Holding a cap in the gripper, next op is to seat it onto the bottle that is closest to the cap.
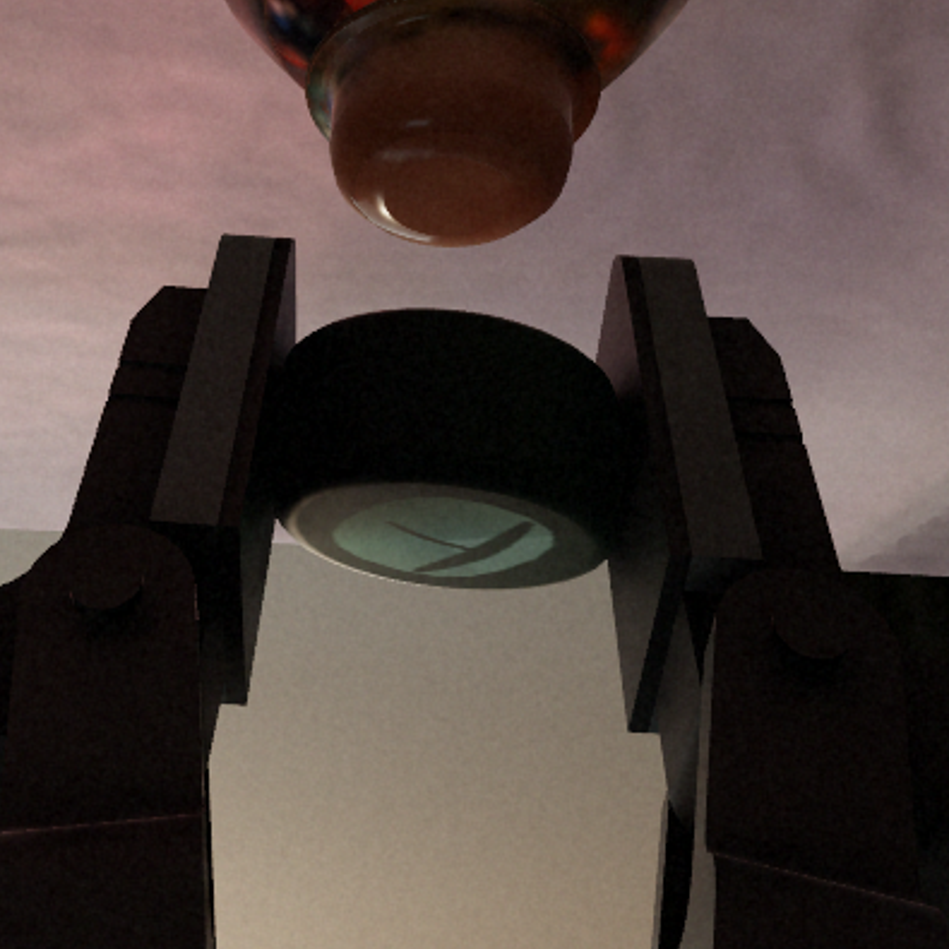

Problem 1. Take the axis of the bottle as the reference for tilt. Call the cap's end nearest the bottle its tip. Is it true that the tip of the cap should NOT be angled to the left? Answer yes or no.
no
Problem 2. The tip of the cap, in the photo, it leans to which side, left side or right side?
right
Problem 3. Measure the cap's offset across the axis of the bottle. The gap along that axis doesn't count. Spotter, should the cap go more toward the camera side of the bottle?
No
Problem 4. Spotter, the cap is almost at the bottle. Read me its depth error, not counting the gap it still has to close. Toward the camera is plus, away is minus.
+4.1 mm
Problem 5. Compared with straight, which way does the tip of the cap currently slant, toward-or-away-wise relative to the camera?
Toward the camera
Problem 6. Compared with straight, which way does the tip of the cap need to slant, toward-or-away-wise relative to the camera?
Away from the camera
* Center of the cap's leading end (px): (447, 377)
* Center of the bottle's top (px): (450, 199)
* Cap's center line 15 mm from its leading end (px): (440, 533)
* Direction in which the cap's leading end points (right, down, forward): [0.09, -0.84, 0.54]
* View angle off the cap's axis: 64 deg
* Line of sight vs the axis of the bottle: 53 deg
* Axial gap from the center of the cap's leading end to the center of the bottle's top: 23.9 mm
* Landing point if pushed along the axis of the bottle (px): (447, 175)
